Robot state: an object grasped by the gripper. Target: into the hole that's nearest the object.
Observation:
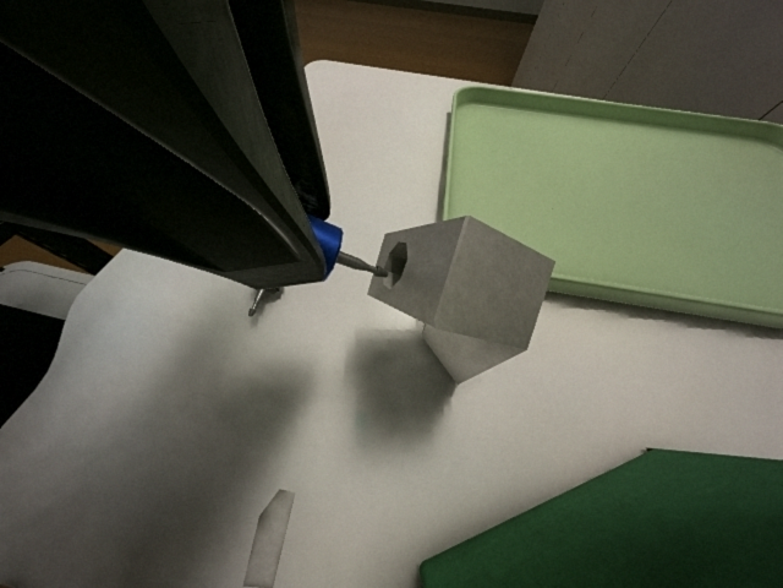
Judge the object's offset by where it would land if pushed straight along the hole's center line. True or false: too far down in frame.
True
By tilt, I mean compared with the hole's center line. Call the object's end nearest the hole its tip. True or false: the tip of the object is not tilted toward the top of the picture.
True
